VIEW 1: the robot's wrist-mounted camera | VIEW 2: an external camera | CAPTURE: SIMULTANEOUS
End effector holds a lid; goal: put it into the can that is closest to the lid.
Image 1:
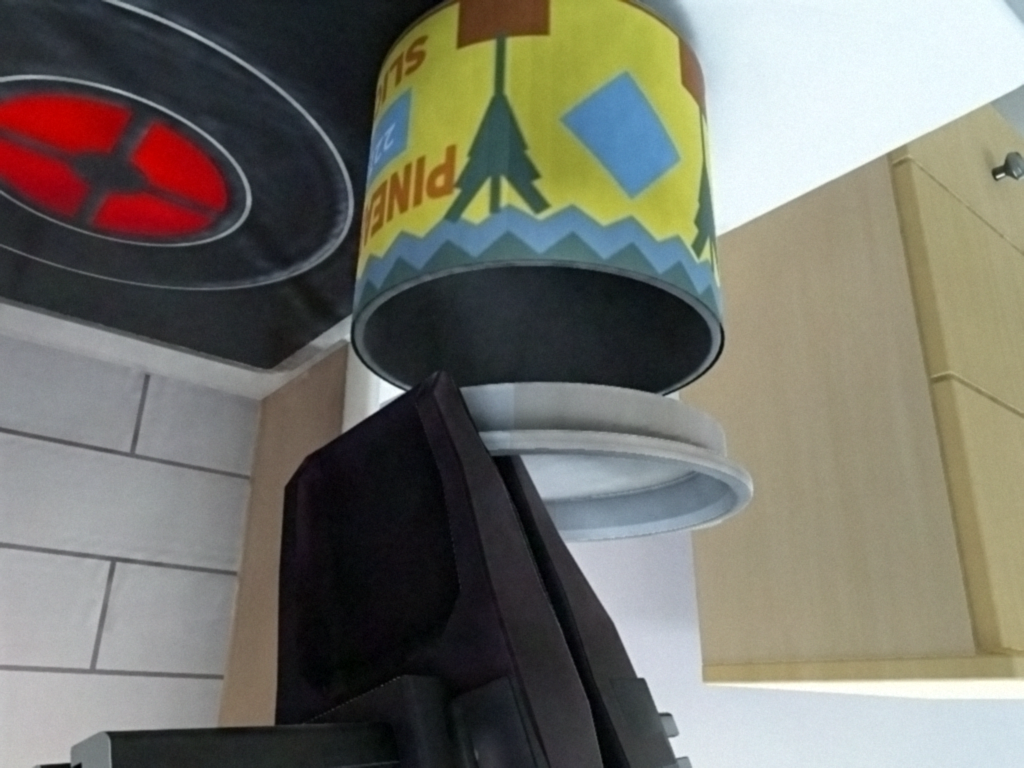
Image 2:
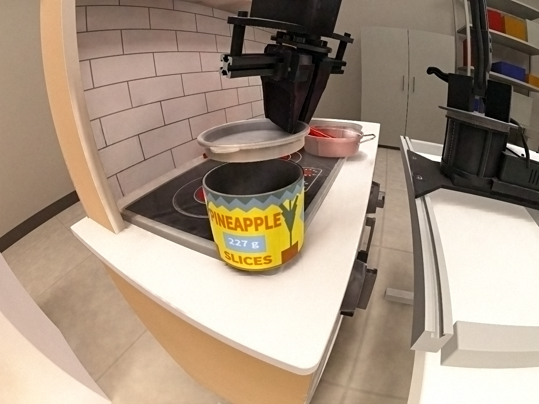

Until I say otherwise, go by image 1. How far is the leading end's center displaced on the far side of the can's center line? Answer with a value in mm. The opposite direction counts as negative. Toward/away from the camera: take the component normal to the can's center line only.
-2.8

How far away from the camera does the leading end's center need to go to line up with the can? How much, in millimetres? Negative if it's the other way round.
2.8

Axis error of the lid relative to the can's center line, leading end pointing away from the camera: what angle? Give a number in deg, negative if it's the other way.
-1

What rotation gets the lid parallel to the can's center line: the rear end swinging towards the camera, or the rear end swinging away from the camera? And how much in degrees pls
towards, 1°

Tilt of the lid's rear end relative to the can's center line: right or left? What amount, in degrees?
right, 1°
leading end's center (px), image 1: (539, 446)
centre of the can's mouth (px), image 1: (536, 353)
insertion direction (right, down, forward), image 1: [0.02, -0.93, 0.37]
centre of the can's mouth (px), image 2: (252, 173)
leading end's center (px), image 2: (254, 144)
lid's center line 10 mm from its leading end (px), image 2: (252, 128)
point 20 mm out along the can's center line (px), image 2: (249, 141)
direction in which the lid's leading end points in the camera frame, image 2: [0.08, 0.86, 0.50]
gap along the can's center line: 17.6 mm
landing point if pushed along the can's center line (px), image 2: (257, 172)
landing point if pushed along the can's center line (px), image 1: (540, 346)

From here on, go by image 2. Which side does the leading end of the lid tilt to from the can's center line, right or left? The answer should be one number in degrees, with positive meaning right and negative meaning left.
1
